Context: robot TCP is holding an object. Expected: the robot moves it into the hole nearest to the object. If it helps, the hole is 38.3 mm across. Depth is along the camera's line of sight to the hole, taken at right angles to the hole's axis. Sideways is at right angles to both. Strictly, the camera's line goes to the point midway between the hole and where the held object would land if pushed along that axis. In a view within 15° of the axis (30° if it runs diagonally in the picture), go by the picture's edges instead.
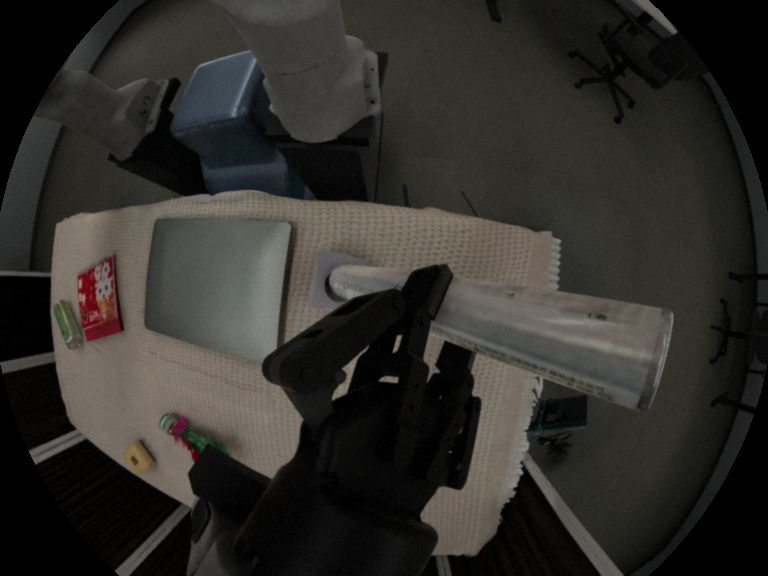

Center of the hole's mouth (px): [339, 286]
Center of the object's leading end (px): [343, 280]
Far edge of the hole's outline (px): [353, 280]
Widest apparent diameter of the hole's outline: 32 px
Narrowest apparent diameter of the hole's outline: 29 px
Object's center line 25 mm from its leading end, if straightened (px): [351, 276]
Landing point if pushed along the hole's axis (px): [341, 281]
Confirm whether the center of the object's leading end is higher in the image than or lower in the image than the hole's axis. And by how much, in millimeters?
4.9 mm higher
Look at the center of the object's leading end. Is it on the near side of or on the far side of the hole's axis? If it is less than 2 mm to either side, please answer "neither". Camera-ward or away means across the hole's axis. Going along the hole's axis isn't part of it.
Far side
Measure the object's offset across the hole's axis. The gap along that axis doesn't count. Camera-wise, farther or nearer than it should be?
Farther
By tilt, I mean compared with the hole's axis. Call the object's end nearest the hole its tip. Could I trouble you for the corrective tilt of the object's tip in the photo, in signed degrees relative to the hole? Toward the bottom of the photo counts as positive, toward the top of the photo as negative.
+14°
